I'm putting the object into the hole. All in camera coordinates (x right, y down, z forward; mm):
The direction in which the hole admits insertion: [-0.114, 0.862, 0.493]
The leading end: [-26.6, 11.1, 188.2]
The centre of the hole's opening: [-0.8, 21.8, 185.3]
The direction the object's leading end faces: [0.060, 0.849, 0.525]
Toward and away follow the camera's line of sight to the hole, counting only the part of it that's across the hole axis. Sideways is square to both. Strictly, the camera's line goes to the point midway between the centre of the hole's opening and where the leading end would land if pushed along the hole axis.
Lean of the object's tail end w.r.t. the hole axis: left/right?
left
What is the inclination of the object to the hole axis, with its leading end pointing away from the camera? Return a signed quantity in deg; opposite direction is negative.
2
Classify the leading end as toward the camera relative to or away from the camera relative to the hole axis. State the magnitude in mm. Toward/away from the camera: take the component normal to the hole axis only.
8.1 mm away
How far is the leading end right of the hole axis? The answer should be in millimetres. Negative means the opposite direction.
-26.5
